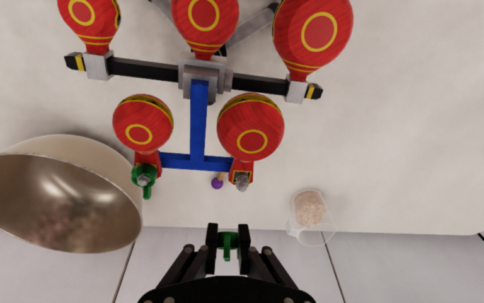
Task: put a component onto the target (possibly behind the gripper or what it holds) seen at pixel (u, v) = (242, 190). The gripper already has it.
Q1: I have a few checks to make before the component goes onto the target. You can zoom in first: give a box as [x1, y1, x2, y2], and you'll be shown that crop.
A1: [160, 160, 270, 270]
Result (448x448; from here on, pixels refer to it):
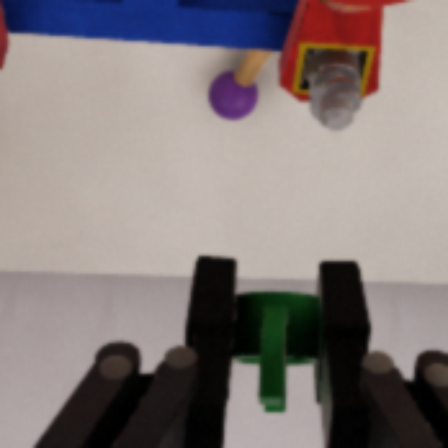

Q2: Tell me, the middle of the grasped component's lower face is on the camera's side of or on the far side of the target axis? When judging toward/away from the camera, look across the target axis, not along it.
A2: Far side

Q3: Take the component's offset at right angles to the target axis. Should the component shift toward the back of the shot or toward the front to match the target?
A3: Toward the front

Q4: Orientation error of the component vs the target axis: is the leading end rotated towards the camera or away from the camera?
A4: Towards

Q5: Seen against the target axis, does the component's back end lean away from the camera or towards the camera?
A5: Away
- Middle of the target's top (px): (336, 124)
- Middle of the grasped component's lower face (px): (277, 297)
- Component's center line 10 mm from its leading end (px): (274, 355)
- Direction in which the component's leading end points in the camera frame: [0.01, -0.89, 0.46]
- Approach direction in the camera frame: [-0.03, -0.63, 0.78]
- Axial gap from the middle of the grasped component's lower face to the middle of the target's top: 31.5 mm
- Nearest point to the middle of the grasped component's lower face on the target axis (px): (341, 257)
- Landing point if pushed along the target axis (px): (280, 164)
